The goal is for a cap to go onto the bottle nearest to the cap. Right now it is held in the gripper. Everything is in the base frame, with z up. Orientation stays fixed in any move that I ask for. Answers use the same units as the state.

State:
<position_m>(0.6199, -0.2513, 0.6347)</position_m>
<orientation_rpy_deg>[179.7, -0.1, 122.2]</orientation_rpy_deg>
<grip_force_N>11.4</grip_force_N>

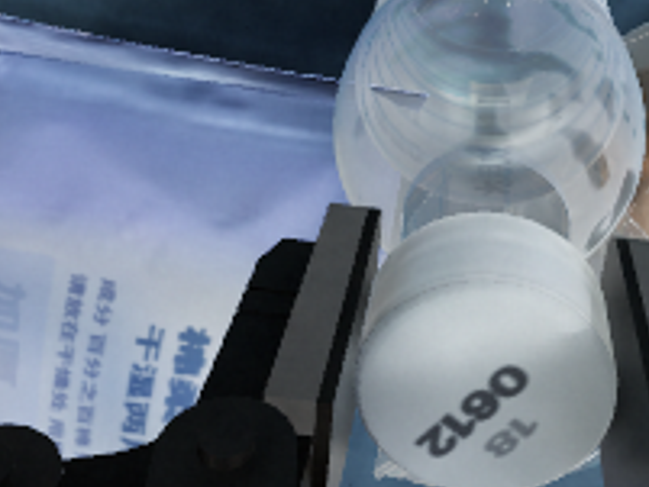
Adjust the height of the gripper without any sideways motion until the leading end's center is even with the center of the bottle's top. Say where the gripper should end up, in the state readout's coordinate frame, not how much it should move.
(0.6199, -0.2513, 0.6256)
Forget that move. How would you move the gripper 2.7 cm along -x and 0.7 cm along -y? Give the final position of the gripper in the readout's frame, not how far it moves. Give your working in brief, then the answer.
Now at (0.6199, -0.2513, 0.6347)
Move by (-0.0270, -0.0070, 0.0000)
x: 0.6199 - 0.0270 = 0.5929
y: -0.2513 - 0.0070 = -0.2583
z: 0.6347 + 0.0000 = 0.6347
Final answer: (0.5929, -0.2583, 0.6347)
